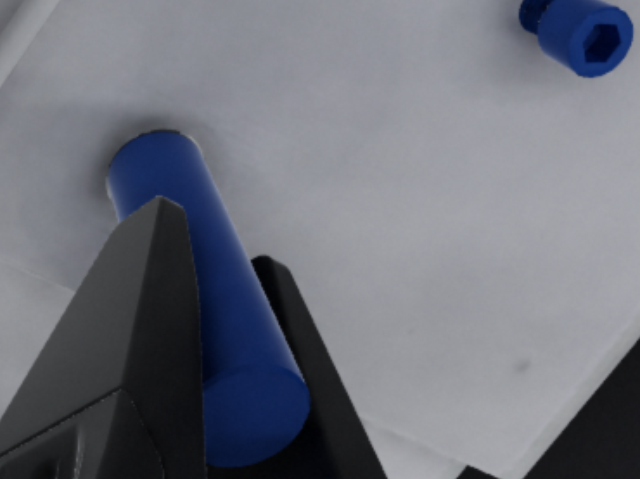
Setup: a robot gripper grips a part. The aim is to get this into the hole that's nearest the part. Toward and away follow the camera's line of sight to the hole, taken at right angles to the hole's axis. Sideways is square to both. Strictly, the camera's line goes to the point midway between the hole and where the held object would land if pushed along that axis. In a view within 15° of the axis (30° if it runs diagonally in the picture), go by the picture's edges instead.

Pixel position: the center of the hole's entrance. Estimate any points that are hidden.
[157, 176]
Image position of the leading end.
[155, 171]
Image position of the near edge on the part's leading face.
[135, 135]
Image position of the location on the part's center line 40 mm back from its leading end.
[223, 359]
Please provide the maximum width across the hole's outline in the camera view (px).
104 px
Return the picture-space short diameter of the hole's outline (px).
86 px
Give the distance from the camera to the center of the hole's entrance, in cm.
15.7 cm
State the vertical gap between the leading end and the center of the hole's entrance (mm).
3.3 mm
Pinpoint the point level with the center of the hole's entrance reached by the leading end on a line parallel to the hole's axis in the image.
[149, 161]
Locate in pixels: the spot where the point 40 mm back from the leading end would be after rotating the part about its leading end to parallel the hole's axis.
[249, 336]
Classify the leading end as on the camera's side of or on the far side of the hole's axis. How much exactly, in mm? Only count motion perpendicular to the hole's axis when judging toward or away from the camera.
camera's side, 3.2 mm
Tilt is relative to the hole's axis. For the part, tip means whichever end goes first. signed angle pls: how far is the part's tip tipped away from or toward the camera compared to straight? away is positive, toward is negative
-1.8°
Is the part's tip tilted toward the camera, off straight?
Yes.
